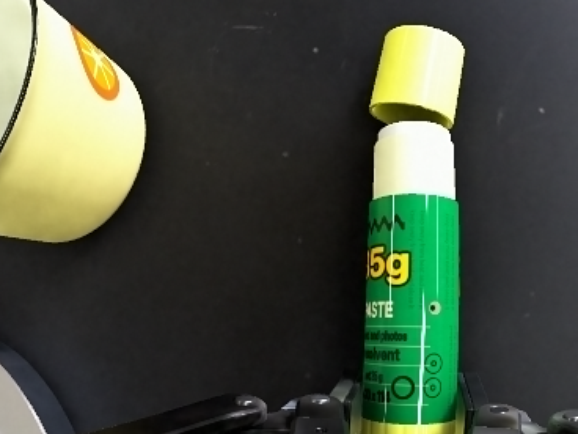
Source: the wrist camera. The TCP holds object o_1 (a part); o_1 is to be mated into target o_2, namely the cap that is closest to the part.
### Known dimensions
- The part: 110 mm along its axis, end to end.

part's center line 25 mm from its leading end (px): (413, 204)
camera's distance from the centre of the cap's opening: 18.9 cm
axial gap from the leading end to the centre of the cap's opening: 6.7 mm

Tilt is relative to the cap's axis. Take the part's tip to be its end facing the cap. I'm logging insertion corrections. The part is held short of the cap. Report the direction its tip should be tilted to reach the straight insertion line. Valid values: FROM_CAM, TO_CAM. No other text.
TO_CAM

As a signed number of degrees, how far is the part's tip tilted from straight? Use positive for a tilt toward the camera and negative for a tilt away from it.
-6°
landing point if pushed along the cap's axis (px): (417, 116)

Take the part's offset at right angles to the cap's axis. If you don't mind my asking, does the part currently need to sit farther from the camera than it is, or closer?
farther

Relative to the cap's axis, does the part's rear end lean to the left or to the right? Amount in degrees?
10° right

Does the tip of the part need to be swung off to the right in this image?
Yes.
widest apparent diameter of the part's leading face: 72 px
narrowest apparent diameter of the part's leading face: 27 px
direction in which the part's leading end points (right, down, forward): [0.04, -0.95, 0.30]
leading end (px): (414, 134)
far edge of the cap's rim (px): (408, 129)
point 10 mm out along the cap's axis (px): (405, 144)
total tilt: 12°
